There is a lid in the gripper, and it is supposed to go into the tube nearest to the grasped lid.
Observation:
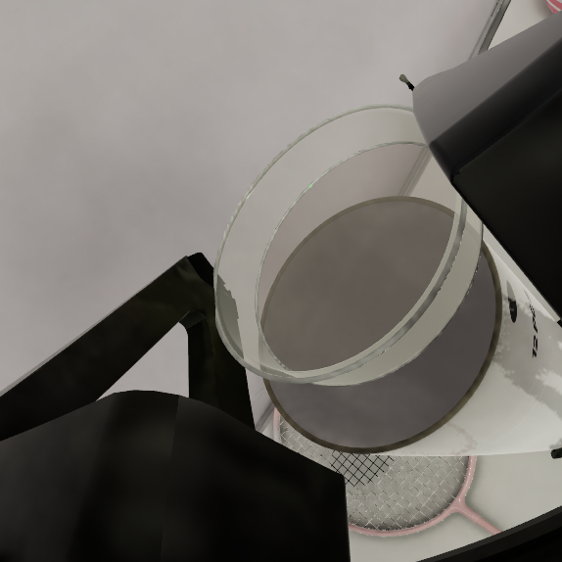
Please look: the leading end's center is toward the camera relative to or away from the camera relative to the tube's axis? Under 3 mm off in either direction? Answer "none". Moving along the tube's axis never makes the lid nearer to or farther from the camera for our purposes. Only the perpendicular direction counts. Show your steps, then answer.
Leading end at (356, 255), tube at (365, 317)
Gap along the axis ≈ 10.8 mm
Pushed straight in, it lands at (379, 270)
Its miss has a component of 13.2 px away from the camera
Scale that way ≈ 3.45 px/mm
Offset = 13.2 / 3.45 = 3.8 mm
=> Away

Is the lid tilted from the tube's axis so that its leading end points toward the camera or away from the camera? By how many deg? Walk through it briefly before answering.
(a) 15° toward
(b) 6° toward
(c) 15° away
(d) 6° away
Leading end at (356, 255)
10 mm back along its center line: (330, 235)
If it were straight, that would be at (332, 238)
The difference has a component of 3.8 px away from the camera
At about 3.53 px/mm, that's 3.8 / 3.53 = 1.1 mm
Its tail end leans asin(1.1 / 10) = 6° that way, so its leading end points toward the camera
=> b

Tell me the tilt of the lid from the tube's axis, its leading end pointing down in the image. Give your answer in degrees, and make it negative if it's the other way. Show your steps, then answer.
Leading end at (356, 255)
10 mm back along its center line: (330, 235)
If it were straight, that would be at (332, 238)
The difference has a component of 1.1 px up in the image
At about 4.68 px/mm, that's 1.1 / 4.68 = 0.2 mm
Its tail end leans asin(0.2 / 10) = 1° that way, so its leading end points down in the image
=> +1

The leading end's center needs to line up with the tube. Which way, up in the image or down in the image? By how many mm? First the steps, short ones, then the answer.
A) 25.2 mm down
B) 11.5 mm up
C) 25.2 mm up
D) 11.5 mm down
Leading end at (356, 255), tube at (365, 317)
Gap along the axis ≈ 10.8 mm
Pushed straight in, it lands at (379, 270)
Its miss has a component of 47.9 px up in the image
Scale that way ≈ 4.18 px/mm
Offset = 47.9 / 4.18 = 11.5 mm
=> D

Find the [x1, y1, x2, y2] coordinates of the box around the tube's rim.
[263, 200, 494, 448]

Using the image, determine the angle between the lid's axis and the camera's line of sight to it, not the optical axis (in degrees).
45°

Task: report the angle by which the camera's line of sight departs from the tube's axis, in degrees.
34°

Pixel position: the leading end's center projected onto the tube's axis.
(341, 305)
